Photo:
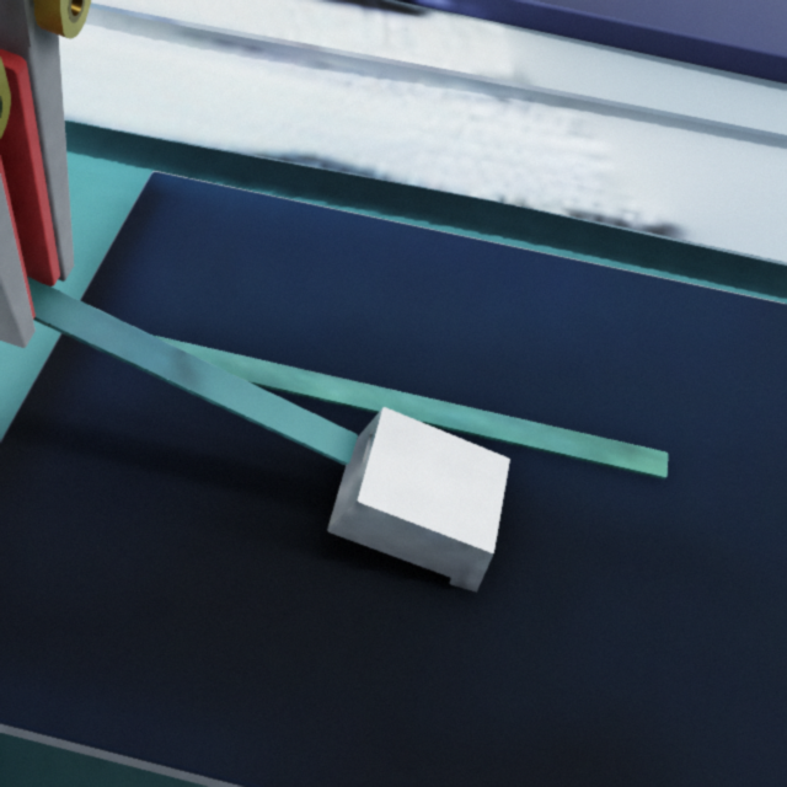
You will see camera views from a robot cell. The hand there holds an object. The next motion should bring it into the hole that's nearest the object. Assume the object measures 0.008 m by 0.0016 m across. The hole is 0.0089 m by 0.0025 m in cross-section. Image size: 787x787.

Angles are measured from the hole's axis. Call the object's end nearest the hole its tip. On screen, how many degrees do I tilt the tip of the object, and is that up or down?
4°, up

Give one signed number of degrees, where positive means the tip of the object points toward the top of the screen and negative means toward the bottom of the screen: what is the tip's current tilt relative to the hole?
-4

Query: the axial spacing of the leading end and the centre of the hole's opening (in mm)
2.1 mm

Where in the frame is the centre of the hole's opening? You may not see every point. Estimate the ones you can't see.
x=367, y=447

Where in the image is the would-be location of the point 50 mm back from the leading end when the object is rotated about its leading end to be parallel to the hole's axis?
x=146, y=368

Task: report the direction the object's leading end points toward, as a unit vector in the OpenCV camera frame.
[0.85, 0.43, 0.30]

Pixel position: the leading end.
x=352, y=450

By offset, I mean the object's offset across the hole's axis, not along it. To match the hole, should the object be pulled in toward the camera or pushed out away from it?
Pulled in

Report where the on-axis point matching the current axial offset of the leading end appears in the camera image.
x=359, y=443

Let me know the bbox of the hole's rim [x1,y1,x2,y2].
[361, 428, 374, 465]

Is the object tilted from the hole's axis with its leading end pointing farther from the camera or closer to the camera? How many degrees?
farther, 6°

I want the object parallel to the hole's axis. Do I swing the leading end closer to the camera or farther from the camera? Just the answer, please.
closer
